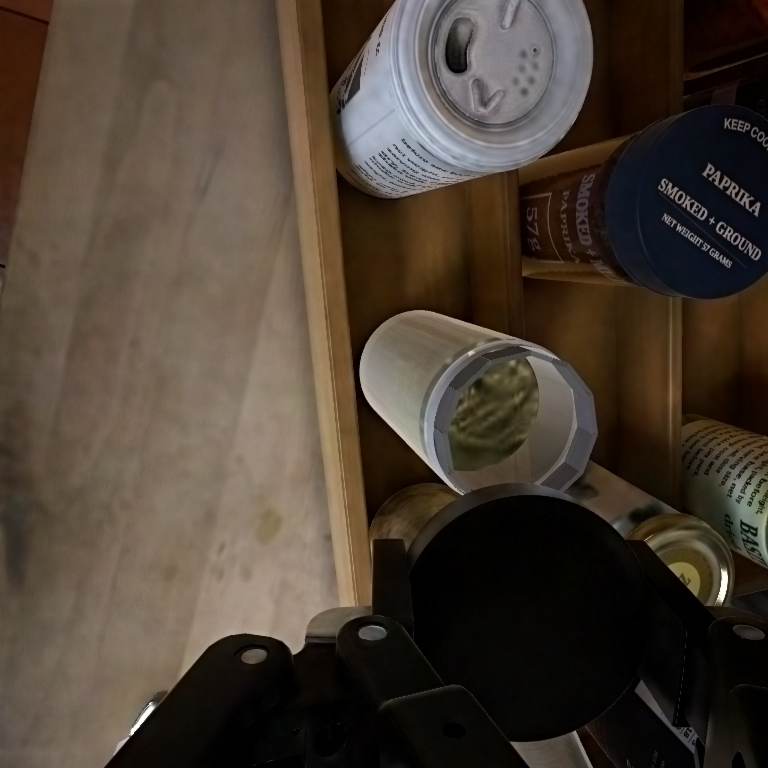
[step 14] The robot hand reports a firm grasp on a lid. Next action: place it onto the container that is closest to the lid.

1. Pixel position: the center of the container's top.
(522, 433)
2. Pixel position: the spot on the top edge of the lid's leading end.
(513, 481)
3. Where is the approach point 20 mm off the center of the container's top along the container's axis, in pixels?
(556, 455)
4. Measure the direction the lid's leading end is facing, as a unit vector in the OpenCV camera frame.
[-0.04, -0.07, 1.00]
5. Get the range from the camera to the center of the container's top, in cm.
19.0 cm
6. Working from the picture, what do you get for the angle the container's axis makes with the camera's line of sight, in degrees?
29°
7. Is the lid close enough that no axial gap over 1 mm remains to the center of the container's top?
no
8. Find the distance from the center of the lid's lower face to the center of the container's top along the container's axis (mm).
38 mm
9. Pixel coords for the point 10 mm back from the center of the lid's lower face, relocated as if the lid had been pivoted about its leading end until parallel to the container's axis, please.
(532, 622)
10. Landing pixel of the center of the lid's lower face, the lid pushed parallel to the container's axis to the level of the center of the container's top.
(455, 529)
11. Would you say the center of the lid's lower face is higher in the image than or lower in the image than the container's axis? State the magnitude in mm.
lower, 25 mm
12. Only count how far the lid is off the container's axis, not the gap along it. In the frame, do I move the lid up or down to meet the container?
up
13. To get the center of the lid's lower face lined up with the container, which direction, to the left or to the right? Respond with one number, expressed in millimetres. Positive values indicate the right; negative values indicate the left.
18
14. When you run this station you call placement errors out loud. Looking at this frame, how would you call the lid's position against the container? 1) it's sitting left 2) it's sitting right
1
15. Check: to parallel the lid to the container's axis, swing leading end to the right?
no
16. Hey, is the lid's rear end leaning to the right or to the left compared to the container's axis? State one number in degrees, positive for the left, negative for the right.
11
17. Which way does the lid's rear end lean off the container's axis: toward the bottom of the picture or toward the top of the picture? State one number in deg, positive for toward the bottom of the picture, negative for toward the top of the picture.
-8
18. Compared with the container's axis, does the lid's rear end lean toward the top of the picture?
yes
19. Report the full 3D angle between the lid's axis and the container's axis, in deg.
13°
